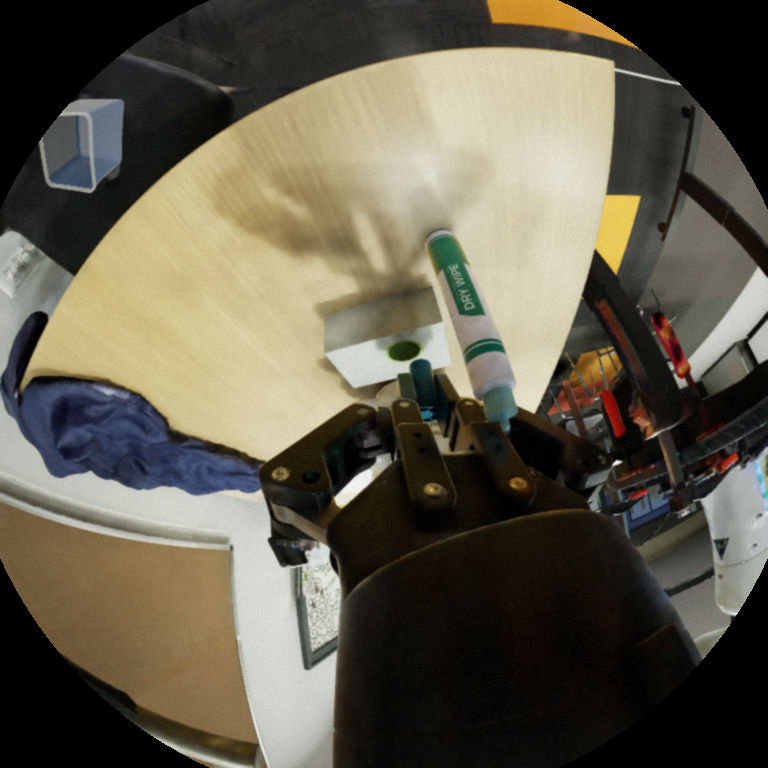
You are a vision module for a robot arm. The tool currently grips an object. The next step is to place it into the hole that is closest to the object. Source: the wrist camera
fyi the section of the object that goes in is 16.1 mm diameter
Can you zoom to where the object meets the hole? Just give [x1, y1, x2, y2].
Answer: [370, 340, 480, 450]
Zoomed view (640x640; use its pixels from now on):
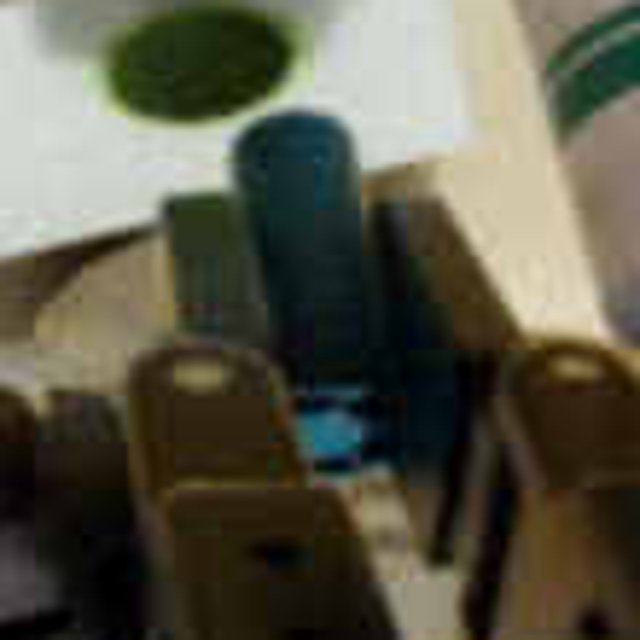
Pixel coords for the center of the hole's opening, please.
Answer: (200, 68)
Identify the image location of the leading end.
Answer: (292, 149)
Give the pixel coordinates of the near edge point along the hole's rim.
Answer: (188, 12)
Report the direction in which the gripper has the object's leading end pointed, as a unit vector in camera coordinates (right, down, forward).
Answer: [0.01, -0.81, 0.58]
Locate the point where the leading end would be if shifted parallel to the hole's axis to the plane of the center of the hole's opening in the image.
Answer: (276, 65)
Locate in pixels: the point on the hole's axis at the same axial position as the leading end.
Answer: (213, 153)
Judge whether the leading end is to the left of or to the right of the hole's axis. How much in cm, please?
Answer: Right, 0.84 cm
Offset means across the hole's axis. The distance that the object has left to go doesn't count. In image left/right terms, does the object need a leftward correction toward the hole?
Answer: Yes
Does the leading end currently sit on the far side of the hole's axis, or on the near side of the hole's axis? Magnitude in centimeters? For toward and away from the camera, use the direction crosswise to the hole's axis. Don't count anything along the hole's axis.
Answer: Far side, 0.20 cm
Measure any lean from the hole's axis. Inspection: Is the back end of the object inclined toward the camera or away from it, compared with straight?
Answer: The back end is inclined 7° toward the camera.
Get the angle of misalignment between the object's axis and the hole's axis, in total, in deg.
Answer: 8°
